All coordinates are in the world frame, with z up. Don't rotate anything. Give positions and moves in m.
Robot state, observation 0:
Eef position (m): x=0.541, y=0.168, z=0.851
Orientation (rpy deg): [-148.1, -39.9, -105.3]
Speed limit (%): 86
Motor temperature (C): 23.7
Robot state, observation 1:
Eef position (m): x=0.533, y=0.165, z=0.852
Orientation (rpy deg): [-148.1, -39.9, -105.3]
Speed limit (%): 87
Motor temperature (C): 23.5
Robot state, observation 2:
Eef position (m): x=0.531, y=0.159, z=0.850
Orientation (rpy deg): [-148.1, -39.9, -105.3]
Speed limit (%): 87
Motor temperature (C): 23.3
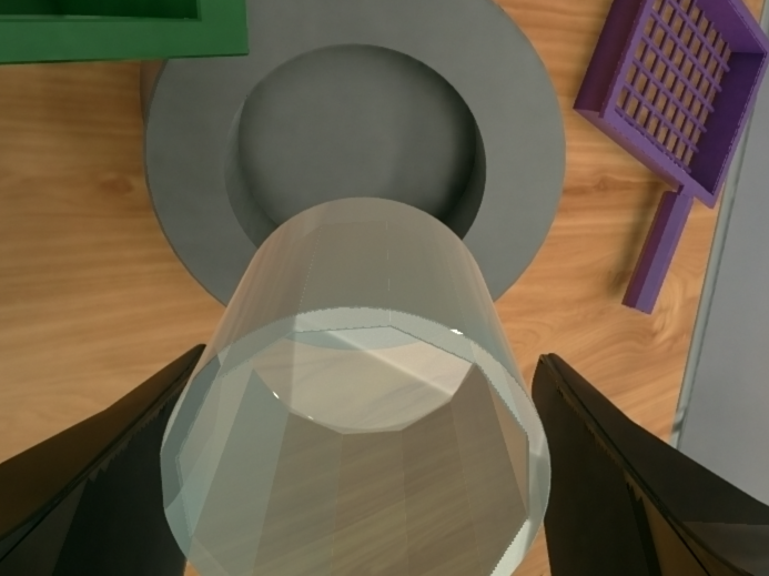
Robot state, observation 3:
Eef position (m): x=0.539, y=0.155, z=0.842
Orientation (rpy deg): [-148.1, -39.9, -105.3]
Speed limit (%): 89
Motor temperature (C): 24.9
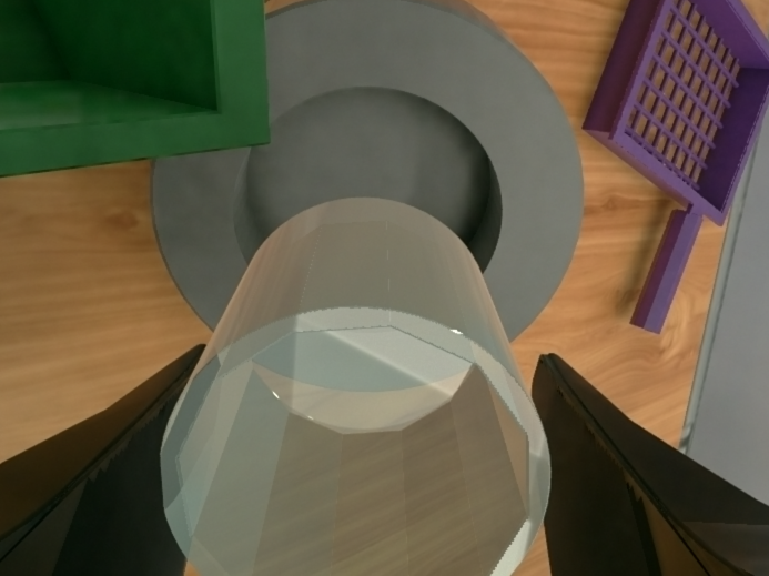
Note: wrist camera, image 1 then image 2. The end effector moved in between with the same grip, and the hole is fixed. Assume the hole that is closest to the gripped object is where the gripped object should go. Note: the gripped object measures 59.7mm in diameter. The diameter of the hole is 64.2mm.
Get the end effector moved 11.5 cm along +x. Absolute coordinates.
x=0.654, y=0.155, z=0.842
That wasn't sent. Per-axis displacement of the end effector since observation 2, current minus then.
x=0.008, y=-0.004, z=-0.008
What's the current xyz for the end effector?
x=0.539, y=0.155, z=0.842
